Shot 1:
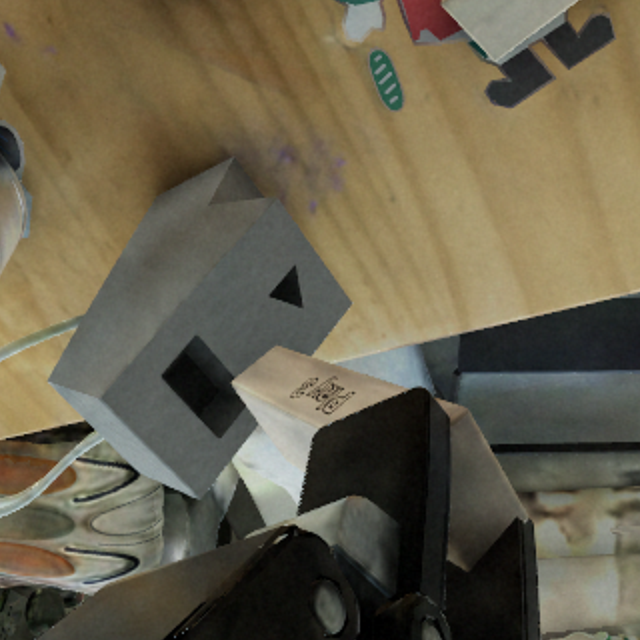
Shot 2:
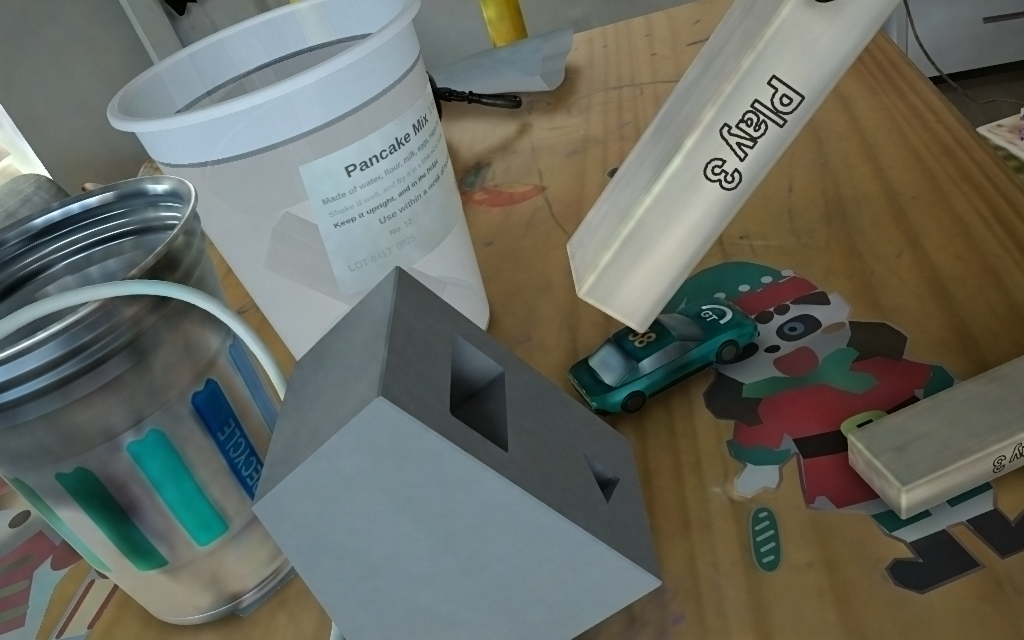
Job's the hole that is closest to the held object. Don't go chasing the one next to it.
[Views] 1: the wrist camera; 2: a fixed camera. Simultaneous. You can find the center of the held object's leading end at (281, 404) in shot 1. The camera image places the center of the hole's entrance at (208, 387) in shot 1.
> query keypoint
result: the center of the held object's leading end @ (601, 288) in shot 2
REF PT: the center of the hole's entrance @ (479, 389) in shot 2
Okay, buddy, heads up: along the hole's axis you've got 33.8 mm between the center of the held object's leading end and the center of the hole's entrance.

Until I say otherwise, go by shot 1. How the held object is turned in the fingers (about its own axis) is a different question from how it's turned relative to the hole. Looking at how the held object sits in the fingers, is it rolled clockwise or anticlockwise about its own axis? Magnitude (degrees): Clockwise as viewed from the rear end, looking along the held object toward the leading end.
Clockwise, 8°

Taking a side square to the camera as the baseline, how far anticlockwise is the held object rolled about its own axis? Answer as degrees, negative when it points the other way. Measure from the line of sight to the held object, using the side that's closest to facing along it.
-26

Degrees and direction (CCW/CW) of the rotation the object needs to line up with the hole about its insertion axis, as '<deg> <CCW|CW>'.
7 CCW

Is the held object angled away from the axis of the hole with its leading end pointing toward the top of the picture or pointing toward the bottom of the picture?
Up

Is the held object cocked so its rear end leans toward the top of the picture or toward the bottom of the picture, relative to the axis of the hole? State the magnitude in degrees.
Down, 6°

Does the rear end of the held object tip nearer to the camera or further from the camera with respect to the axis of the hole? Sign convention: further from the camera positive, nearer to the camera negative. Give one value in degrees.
-13

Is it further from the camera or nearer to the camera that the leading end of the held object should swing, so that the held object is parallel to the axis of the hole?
Nearer
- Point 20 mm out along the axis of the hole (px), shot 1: (249, 396)
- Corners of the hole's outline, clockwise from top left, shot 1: (196, 333), (252, 398), (219, 440), (160, 376)
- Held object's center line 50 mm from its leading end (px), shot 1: (388, 456)
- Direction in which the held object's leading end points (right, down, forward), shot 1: [-0.46, -0.13, 0.88]
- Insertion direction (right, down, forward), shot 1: [-0.66, -0.08, 0.75]
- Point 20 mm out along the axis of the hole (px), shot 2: (549, 332)
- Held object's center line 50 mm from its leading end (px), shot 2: (772, 54)
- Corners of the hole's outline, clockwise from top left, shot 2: (452, 330), (504, 369), (508, 454), (449, 413)
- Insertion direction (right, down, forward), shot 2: [-0.70, 0.60, 0.39]
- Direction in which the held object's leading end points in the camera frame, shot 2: [-0.53, 0.77, 0.36]
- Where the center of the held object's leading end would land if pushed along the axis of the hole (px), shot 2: (478, 388)
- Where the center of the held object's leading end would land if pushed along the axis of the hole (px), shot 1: (207, 387)
